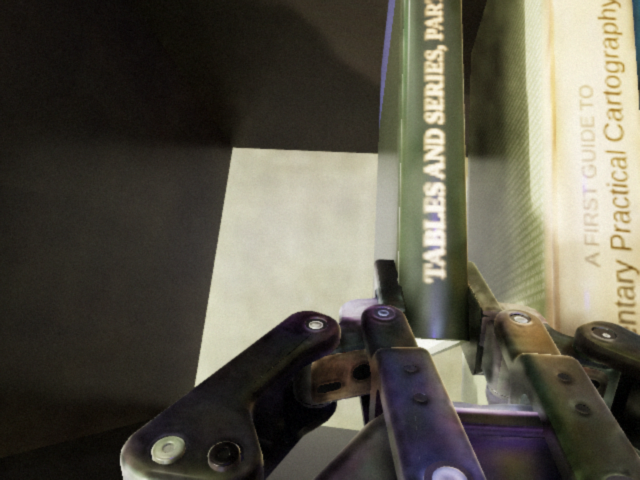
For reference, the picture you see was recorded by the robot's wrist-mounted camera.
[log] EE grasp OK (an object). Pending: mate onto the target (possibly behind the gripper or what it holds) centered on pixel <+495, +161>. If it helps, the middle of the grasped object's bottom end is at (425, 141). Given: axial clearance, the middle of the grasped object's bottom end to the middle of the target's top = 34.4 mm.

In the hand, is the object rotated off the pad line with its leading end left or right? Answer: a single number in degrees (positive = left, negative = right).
-88

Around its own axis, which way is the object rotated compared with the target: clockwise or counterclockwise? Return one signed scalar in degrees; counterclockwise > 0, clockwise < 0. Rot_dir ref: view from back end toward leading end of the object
4

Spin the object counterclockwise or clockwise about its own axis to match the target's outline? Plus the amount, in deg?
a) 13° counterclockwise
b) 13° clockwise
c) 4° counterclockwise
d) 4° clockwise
d

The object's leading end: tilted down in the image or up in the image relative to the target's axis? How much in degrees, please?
0°

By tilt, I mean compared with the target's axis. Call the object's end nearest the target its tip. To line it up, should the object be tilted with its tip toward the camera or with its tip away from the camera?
Tilt it 4° with its tip toward the camera.

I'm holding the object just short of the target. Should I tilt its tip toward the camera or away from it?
Toward the camera.

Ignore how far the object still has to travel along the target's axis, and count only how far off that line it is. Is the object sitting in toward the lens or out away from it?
out

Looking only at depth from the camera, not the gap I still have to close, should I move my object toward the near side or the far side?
Toward the near side.

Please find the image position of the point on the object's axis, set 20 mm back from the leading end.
(388, 140)

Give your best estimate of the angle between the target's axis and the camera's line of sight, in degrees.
79°

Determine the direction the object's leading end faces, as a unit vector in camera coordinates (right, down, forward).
[1.00, 0.05, -0.07]

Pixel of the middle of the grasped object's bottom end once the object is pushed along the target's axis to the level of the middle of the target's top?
(490, 144)

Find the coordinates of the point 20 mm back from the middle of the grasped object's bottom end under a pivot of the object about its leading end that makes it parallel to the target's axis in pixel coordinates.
(388, 140)
